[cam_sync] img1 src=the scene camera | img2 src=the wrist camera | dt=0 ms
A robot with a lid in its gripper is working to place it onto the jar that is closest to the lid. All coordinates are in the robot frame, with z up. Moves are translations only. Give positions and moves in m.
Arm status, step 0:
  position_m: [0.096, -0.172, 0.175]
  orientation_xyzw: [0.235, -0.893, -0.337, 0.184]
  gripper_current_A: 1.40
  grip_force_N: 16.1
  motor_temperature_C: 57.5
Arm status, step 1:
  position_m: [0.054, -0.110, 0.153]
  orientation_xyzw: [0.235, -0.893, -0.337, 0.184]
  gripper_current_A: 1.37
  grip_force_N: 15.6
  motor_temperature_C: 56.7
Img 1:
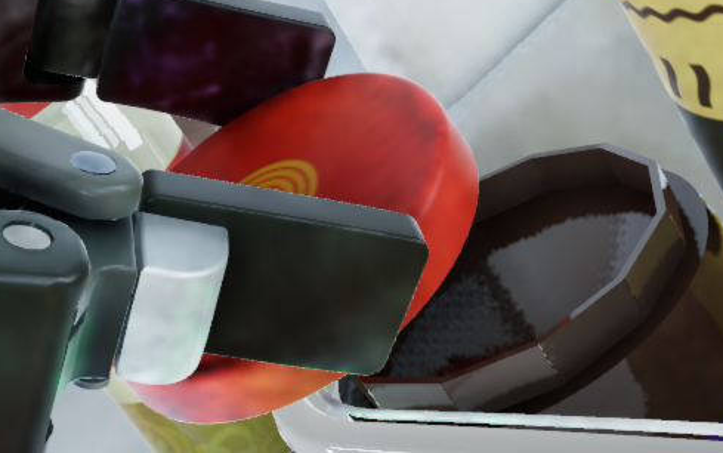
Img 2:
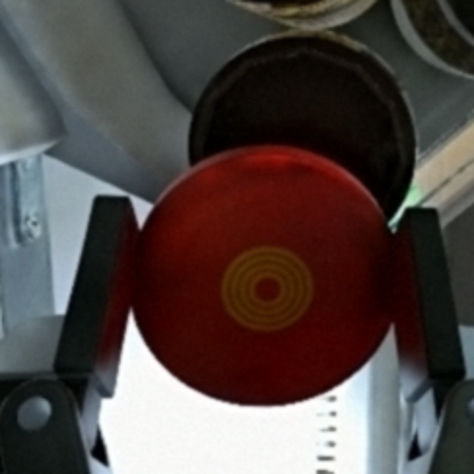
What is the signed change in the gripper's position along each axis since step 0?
[-0.042, 0.062, -0.022]
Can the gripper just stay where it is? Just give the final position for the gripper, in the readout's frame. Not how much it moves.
[0.054, -0.110, 0.153]
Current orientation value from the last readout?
[0.235, -0.893, -0.337, 0.184]
